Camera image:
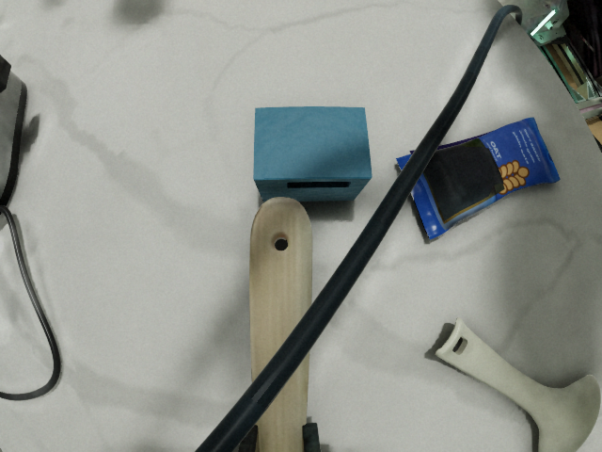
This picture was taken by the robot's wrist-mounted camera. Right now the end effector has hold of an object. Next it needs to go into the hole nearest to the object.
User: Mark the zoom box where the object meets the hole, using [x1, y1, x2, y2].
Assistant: [150, 100, 410, 360]
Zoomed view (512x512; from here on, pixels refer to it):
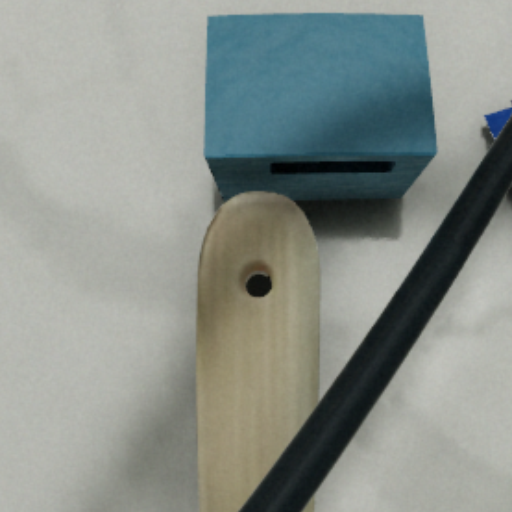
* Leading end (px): (261, 193)
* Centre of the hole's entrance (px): (332, 167)
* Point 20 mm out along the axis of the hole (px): (335, 254)
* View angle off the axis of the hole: 73.7°
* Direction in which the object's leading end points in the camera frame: [0.03, -0.99, 0.14]
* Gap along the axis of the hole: 5.1 mm
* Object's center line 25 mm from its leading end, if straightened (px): (263, 302)
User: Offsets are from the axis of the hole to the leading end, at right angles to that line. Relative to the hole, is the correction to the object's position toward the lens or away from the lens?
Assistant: Toward the lens
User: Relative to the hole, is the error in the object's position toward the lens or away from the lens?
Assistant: Away from the lens
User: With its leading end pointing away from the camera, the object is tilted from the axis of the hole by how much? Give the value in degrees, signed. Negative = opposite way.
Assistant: -0.9
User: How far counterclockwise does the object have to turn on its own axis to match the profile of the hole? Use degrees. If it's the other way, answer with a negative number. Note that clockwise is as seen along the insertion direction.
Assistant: 1.7
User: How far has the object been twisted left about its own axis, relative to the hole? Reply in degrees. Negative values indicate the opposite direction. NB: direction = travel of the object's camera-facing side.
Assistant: -1.7
